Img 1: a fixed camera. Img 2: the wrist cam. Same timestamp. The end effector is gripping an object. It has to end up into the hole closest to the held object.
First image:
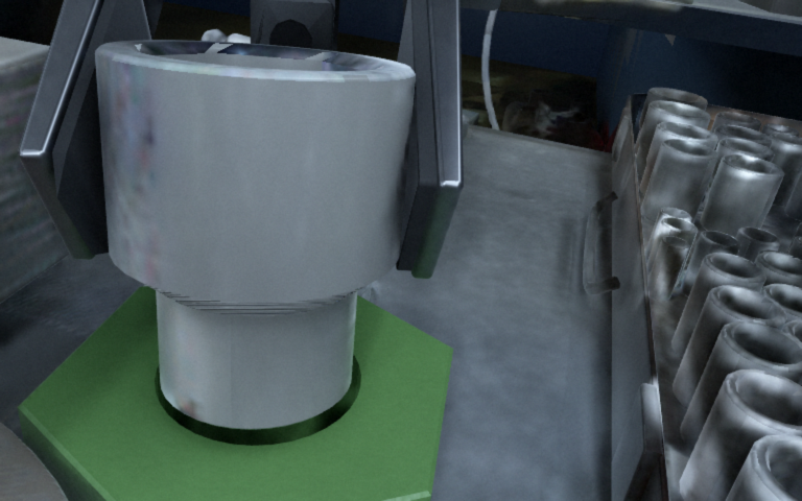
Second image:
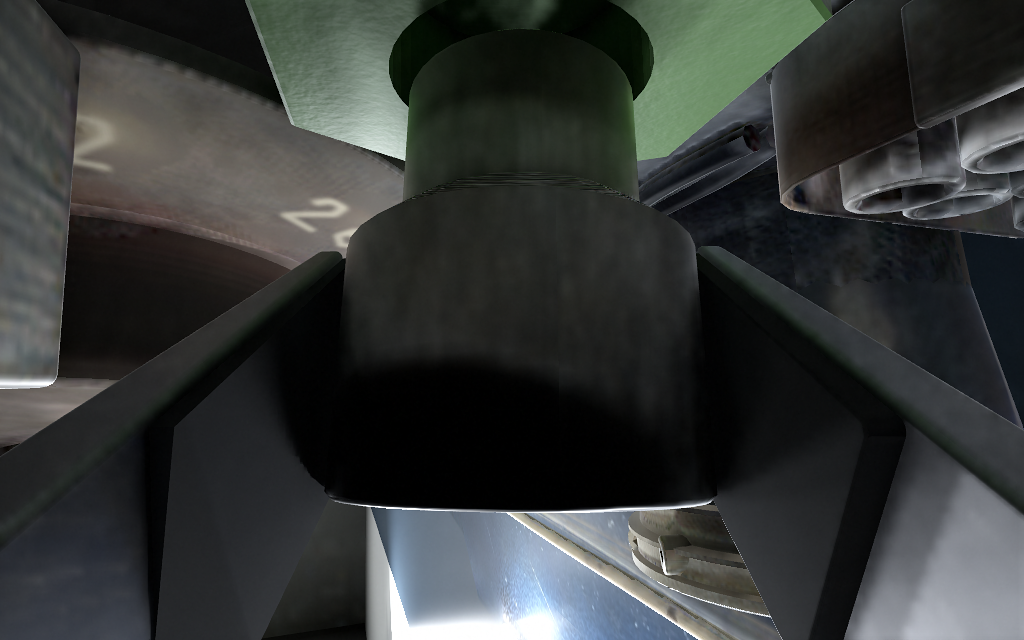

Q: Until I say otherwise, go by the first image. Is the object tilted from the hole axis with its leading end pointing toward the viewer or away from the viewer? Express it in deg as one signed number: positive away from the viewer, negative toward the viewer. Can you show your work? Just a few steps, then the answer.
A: If it were straight, the object would be seen about 51° from end-on
It's seen about 59° from end-on
Its back end leans 59 - 51 = 8° away from the viewer, so its leading end points toward the viewer
So: -8
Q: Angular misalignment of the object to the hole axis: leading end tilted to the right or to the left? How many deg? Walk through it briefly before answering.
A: Leading end at x=258, y=376
50 mm back along its center line: x=262, y=135
If it were straight, that would be at x=265, y=146
The difference has a component of 4.2 px to the left
At about 5.81 px/mm, that's 4.2 / 5.81 = 0.7 mm
Its back end leans asin(0.7 / 50) = 1° that way, so its leading end points to the right
So: 1 deg right
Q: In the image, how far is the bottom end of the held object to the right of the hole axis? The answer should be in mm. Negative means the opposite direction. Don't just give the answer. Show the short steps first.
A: Leading end at x=258, y=376, hole at x=261, y=372
Gap along the axis ≈ 2.7 mm
Pushed straight in, it lands at x=258, y=386
Its miss has a component of 2.5 px to the left
Scale that way ≈ 4.84 px/mm
Offset = 2.5 / 4.84 = 0.5 mm
So: -0.5
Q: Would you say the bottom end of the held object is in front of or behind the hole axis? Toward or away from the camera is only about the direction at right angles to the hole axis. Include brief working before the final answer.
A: The first image: leading end at x=258, y=376, hole at x=261, y=372
The second image: leading end at x=520, y=111, hole at x=520, y=81
Let g be the gap along the axis, d the offset away from the first image's camera, and s the offset to the right in the first image
s ≈ -0.5 mm
In the first image it looks -0.8 mm out along the axis: 0.78 g + 0.63 d = -0.8
In the second image it looks 4.7 mm out along the axis: 0.85 g - 0.52 d - 0.04 s = 4.7
Solving: g = 2.7 mm, d = -4.6 mm
So: In front
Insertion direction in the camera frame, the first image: [-0.12, 0.88, 0.47]
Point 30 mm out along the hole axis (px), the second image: x=525, y=257
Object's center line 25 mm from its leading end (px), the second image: x=520, y=243
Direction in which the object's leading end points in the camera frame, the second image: [0.01, -0.97, 0.26]
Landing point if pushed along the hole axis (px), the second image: x=520, y=96
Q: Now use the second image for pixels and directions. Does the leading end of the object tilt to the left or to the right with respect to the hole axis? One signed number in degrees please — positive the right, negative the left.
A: 1
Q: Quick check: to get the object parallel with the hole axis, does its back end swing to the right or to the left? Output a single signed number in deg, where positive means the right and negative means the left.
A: 1
